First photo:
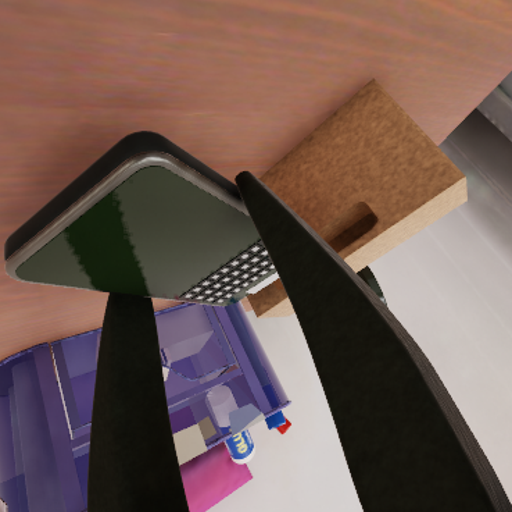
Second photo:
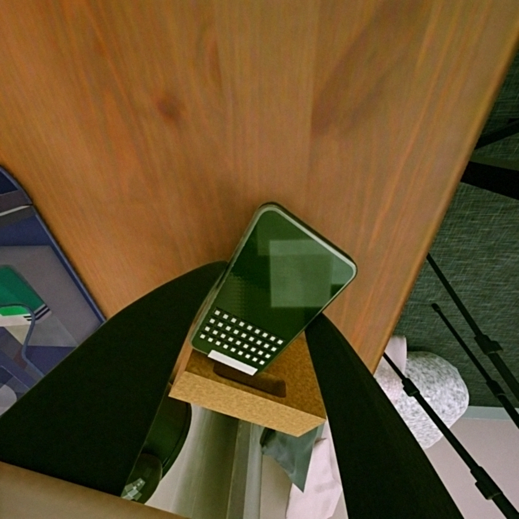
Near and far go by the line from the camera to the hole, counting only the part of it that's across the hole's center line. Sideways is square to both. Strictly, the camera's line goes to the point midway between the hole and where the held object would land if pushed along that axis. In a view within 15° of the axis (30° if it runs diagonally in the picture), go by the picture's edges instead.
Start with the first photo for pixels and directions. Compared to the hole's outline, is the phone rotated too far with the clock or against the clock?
with

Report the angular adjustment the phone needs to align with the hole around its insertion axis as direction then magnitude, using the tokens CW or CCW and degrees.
CCW 3

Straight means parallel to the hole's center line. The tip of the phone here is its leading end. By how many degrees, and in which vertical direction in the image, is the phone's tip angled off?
4° down

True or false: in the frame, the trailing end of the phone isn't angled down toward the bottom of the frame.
True

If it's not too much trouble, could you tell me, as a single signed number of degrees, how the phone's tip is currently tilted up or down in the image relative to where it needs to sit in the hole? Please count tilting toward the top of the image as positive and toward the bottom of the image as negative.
-4°

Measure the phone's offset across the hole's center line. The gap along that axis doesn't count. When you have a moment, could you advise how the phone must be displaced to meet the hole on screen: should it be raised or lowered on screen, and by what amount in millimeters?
Raised, 17.2 mm

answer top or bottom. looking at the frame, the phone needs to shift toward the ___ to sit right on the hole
top

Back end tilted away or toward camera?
away

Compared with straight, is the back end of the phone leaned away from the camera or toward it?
Away from the camera

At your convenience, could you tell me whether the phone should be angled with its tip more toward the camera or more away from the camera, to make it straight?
Away

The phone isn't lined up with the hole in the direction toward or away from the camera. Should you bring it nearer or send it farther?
Nearer

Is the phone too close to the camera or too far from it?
Too far

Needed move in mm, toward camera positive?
18.4 mm
